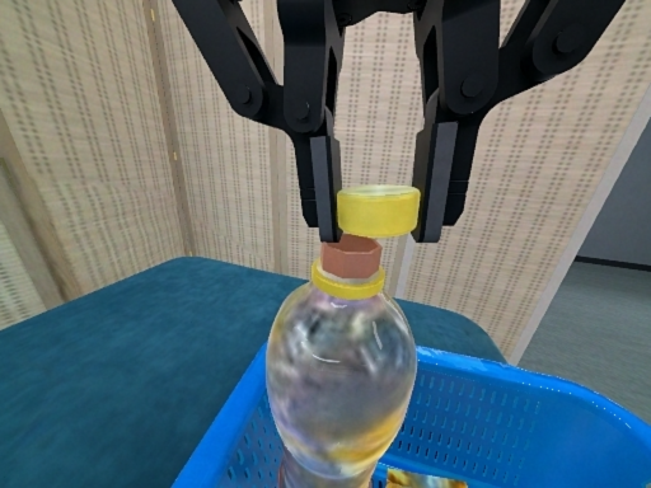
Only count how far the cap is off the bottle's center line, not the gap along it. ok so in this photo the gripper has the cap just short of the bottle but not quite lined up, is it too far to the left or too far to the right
too far to the right
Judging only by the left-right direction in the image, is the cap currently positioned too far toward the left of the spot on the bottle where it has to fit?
No
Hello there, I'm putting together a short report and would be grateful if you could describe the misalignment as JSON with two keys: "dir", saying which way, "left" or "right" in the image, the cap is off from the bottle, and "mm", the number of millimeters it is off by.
{"dir": "right", "mm": 9}
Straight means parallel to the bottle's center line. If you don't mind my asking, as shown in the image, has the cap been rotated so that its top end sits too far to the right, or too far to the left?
Its top end sits 6° too far to the left.
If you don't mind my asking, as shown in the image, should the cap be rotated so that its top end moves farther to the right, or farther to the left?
Its top end should move 6° farther to the right.
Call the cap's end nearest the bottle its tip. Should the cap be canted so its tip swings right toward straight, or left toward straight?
Left
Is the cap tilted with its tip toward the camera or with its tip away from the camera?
It's tilted 3° with its tip away from the camera.
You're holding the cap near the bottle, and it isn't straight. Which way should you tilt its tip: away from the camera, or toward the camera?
toward
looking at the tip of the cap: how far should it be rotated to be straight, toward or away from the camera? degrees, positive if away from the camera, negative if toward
-3°
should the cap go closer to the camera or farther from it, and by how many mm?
closer to the camera, 3 mm
